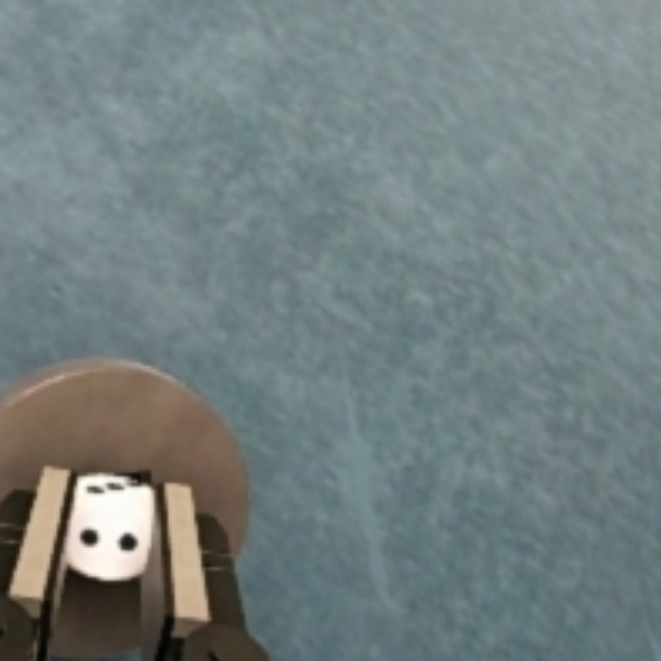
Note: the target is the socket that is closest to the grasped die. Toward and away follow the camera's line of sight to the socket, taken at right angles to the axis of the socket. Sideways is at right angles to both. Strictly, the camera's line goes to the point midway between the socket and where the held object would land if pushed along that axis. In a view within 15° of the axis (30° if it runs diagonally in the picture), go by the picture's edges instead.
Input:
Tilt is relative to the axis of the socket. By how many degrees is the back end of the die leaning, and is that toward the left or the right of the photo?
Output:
10°, toward the left.
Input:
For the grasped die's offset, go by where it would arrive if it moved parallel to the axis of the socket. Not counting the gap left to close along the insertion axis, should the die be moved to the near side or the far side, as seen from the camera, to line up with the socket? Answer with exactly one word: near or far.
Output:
far
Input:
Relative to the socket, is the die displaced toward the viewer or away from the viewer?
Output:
Toward the viewer
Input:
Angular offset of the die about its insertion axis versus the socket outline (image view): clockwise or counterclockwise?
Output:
clockwise
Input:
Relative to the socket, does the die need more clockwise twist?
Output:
No.
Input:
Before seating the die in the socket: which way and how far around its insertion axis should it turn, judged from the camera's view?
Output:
counterclockwise 11°
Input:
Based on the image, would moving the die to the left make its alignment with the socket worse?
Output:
No
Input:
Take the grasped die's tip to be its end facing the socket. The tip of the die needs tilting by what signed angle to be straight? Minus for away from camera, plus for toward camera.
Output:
+10°
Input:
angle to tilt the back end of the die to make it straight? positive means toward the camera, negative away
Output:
-10°
